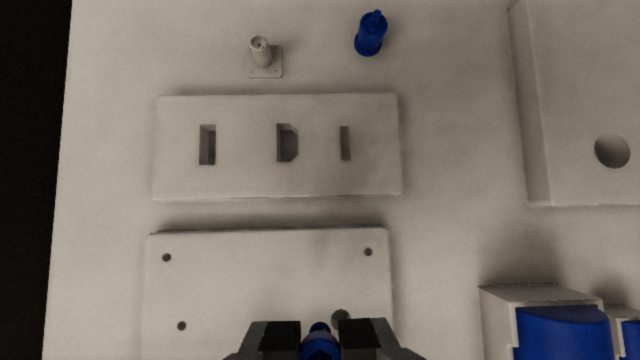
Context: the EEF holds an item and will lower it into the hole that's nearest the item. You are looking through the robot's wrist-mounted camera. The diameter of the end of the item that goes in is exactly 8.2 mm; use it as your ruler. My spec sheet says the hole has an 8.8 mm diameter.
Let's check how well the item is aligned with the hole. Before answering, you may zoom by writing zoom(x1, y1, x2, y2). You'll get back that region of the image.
zoom(260, 260, 360, 360)
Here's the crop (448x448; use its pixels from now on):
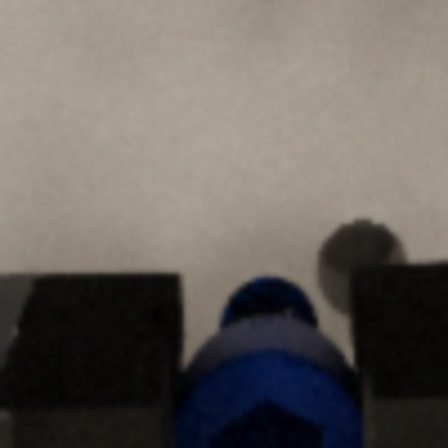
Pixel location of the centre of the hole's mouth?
[363, 269]
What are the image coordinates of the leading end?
[268, 329]
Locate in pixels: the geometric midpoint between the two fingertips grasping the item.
[268, 357]
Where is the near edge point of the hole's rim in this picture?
[356, 222]
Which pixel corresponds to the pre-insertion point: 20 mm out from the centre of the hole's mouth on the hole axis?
[388, 376]
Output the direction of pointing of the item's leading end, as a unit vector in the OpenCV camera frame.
[0.00, 0.27, 0.96]
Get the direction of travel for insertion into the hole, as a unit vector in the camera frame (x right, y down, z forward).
[-0.02, 0.11, 0.99]
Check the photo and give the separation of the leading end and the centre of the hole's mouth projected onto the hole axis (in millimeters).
17.6 mm
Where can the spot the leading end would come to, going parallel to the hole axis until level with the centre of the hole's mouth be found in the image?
[265, 242]
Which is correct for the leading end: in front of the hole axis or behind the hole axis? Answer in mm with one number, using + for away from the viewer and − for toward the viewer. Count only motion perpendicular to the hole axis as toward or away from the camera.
-4.0
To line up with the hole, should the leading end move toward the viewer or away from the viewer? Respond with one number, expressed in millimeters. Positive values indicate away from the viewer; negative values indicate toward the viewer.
+4.0
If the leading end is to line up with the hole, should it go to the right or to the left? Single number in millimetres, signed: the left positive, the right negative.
-9.2
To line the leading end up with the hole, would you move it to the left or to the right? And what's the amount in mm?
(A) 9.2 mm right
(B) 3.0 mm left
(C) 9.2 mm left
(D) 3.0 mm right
A
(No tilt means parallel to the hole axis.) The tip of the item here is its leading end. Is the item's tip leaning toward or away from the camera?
It's leaning away from the camera.
